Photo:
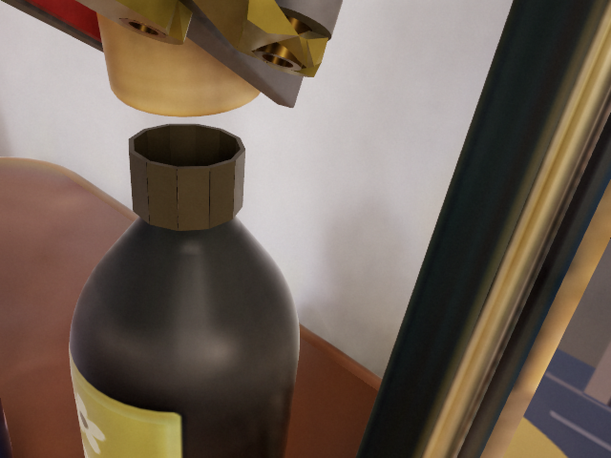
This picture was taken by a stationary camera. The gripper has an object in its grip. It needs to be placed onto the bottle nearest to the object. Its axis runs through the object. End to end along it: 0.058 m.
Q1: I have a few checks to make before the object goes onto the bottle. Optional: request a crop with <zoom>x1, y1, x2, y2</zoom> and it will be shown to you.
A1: <zoom>70, 0, 310, 240</zoom>
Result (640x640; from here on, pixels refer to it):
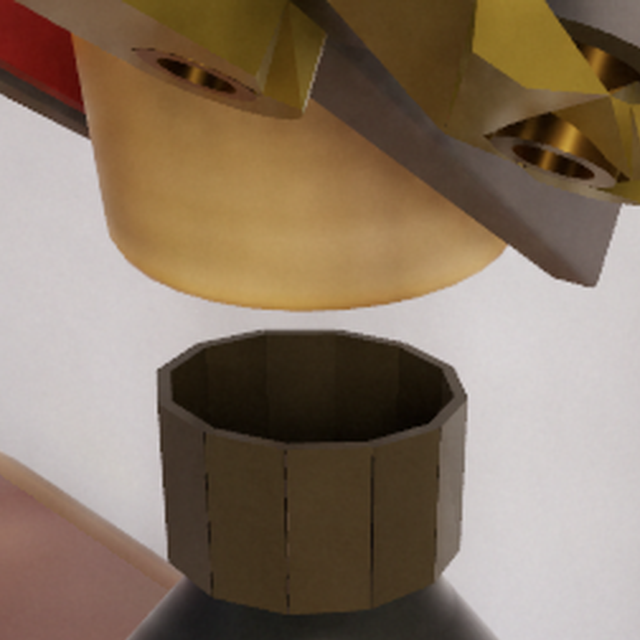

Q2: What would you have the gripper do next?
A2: Tilt the object's top 4° to the right and 7° away from the viewer, pivoting on its lower end. Shift the object 0.7 mm to the left and 6.4 mm away from the viewer. Then guide it straight on.

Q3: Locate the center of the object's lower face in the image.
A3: (319, 223)

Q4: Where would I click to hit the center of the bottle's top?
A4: (312, 383)

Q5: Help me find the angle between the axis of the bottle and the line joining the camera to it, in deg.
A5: 67°

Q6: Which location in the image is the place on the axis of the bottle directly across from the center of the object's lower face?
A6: (311, 202)

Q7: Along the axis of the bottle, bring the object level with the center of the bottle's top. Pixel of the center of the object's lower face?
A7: (320, 409)

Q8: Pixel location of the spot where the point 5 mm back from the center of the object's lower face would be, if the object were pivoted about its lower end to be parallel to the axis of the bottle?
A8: (318, 168)
